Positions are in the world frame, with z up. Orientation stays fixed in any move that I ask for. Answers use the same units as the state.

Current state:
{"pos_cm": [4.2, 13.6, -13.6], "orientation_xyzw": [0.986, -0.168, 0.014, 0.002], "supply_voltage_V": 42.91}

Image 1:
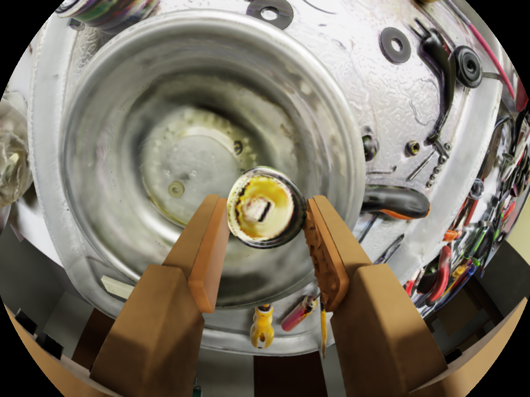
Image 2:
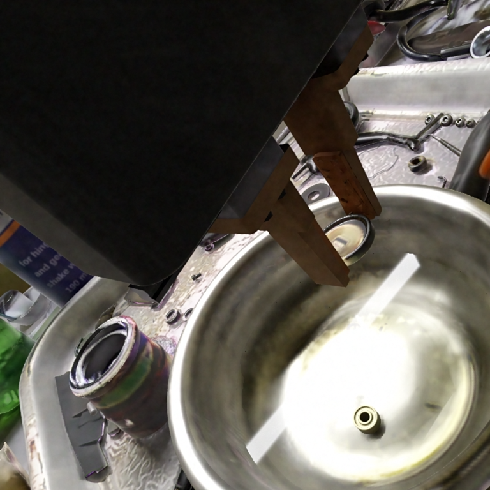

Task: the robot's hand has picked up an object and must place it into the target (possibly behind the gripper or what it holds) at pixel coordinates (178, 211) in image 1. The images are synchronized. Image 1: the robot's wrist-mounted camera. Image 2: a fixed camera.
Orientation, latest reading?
[0.986, -0.168, 0.014, 0.002]
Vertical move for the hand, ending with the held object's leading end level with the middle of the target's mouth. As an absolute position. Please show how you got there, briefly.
Now at [4.2, 13.6, -13.6]
Move by [0.0, 0.0, -0.4]
x: 4.2 + 0.0 = 4.2
y: 13.6 + 0.0 = 13.6
z: -13.6 - 0.4 = -14.0
So: [4.2, 13.6, -14.0]
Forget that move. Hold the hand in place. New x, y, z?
[4.2, 13.6, -13.6]
